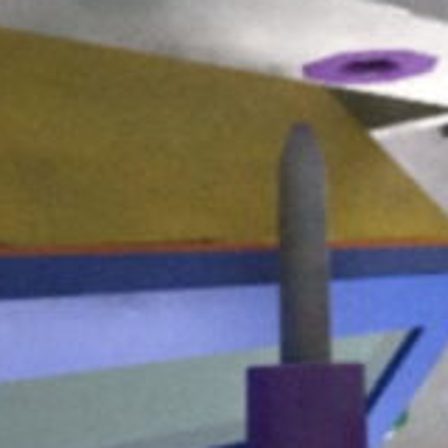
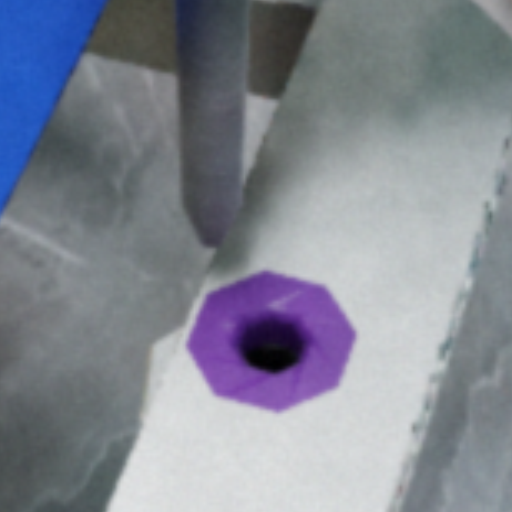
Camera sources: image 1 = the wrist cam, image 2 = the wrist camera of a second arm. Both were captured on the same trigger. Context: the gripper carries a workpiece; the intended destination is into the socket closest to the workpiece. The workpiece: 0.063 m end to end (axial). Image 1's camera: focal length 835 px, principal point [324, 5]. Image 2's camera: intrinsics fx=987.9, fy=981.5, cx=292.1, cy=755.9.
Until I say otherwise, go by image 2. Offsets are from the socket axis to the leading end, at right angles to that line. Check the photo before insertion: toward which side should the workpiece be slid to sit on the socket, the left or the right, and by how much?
The right, 6 mm
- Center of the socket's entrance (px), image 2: [271, 339]
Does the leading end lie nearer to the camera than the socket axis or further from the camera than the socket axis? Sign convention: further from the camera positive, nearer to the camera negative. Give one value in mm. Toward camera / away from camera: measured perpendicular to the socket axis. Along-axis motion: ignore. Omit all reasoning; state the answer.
7
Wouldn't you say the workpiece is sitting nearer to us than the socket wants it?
No
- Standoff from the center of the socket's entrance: 6 mm
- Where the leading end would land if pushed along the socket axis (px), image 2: [215, 285]
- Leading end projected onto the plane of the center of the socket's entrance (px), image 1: [298, 76]
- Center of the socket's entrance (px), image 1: [369, 68]
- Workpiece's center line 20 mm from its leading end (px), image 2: [212, 40]
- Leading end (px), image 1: [300, 123]
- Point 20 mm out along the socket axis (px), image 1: [382, 230]
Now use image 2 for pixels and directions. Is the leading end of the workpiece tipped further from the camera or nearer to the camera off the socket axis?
Nearer
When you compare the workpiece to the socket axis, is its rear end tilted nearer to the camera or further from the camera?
Further
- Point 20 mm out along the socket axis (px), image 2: [269, 181]
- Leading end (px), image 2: [211, 240]
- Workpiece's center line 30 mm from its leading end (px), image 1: [306, 381]
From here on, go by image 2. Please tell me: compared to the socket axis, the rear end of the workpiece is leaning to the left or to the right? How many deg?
Right, 4 deg
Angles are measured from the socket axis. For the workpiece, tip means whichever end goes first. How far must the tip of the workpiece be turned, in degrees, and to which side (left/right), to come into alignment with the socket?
4 degrees, right
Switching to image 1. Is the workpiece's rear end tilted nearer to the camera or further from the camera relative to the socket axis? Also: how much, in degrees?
Nearer, 6 deg
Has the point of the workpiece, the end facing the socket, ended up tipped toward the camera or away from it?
Away from it
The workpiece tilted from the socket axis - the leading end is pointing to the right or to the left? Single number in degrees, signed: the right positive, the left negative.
1
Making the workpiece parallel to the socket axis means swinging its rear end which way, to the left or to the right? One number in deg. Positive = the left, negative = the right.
-1
